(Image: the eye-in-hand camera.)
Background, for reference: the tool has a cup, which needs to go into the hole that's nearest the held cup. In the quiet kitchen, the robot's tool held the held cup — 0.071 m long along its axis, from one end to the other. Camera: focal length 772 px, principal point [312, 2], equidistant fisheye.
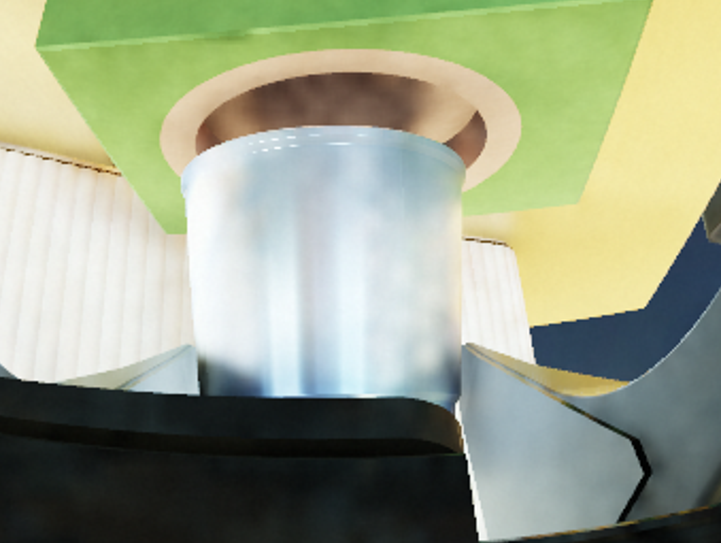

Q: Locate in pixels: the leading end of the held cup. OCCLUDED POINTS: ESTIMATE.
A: [323, 182]
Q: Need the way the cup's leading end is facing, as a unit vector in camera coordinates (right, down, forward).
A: [-0.03, -0.82, 0.57]
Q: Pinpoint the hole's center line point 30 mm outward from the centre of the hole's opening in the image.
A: [345, 265]
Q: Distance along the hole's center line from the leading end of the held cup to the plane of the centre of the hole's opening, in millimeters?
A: 10.2 mm
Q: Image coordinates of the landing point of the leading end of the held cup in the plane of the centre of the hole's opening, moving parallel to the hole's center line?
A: [322, 144]
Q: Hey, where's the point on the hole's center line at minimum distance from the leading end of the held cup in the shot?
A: [342, 188]
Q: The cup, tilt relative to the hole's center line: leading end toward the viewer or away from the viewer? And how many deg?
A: toward, 5 degrees
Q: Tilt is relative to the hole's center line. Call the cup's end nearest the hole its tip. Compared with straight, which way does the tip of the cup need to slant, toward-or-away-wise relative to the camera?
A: Away from the camera
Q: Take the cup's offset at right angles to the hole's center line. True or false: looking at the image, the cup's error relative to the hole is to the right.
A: False
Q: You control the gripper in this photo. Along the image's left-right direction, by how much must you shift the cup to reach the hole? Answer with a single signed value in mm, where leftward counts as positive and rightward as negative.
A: -4.5 mm
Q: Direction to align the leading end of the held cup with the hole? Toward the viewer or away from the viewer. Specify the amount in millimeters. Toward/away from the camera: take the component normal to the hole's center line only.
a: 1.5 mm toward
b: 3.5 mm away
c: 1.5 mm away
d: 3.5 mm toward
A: b
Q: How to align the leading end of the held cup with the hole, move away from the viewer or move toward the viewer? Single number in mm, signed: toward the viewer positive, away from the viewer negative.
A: -3.5
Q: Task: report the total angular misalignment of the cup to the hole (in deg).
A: 5 degrees
